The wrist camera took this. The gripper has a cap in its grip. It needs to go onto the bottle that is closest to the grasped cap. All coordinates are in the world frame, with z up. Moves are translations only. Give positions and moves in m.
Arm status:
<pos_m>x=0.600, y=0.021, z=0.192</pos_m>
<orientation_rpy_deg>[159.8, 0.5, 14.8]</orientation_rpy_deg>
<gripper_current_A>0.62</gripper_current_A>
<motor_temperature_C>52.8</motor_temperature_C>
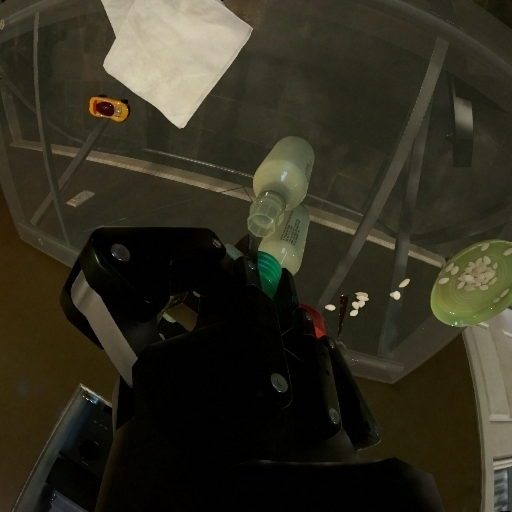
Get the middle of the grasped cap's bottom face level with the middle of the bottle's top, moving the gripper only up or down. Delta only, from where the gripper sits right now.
x=0.000, y=0.000, z=-0.032

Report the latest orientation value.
[159.8, 0.5, 14.8]
